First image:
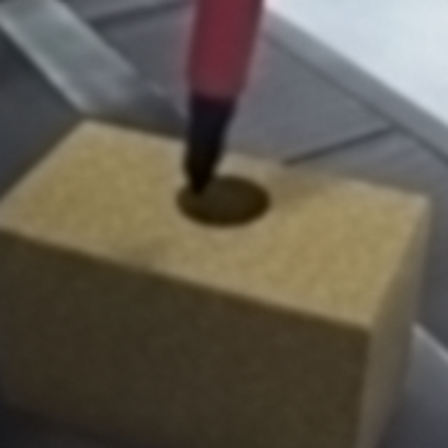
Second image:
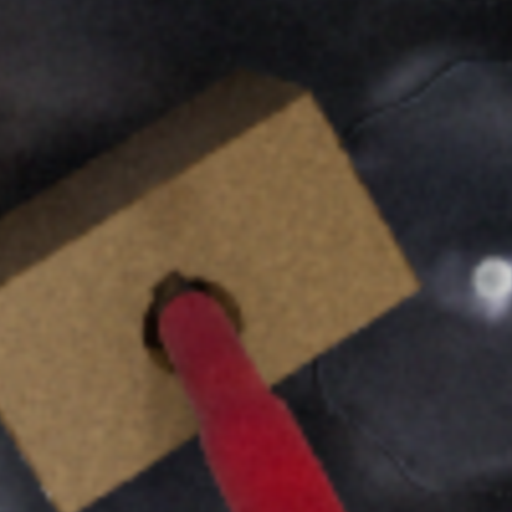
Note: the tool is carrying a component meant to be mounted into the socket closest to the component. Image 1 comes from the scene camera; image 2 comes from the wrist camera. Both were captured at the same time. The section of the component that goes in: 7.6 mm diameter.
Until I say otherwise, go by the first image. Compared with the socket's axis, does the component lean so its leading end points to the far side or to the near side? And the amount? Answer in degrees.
Near side, 2 degrees
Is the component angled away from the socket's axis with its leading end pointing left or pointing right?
Left
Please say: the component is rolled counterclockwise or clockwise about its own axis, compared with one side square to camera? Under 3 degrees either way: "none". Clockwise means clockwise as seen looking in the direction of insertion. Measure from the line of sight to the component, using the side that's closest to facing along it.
Clockwise
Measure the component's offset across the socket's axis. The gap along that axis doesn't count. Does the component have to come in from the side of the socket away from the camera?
No
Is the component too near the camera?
Yes
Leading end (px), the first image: (197,194)
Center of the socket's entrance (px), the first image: (223,200)
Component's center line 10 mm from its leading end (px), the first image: (210,123)
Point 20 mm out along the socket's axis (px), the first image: (224,63)
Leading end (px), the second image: (167,278)
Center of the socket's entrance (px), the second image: (193,328)
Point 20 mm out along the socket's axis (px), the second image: (236,365)
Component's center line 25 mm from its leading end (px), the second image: (205,354)
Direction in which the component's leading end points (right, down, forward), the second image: [-0.12, -0.19, 0.97]
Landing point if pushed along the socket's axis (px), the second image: (155,269)
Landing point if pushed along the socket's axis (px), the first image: (197,236)
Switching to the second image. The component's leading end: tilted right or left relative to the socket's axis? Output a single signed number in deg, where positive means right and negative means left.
4
